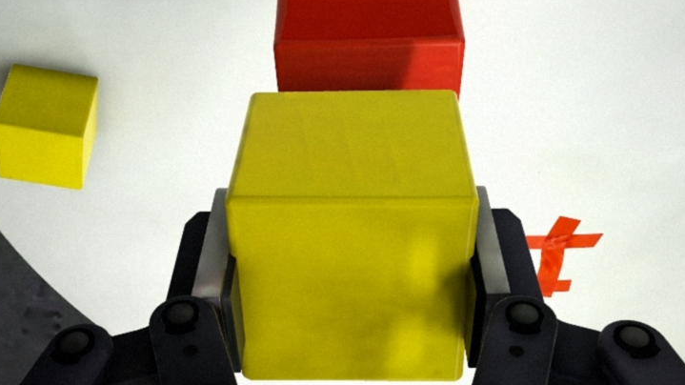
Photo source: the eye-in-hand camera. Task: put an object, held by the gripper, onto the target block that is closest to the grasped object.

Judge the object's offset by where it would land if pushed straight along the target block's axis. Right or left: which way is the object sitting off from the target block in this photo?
left
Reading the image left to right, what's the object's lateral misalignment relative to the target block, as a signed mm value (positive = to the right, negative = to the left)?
-4.7 mm
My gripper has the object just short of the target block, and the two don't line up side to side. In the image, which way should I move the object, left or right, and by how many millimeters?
Right, 4.7 mm
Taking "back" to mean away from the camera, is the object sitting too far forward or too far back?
too far forward
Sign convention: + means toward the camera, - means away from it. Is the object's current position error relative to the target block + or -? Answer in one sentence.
The error is +.
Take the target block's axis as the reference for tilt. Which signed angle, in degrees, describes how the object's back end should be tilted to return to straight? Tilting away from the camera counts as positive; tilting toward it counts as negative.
+19°
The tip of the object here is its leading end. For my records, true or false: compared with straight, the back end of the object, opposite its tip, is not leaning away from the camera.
True
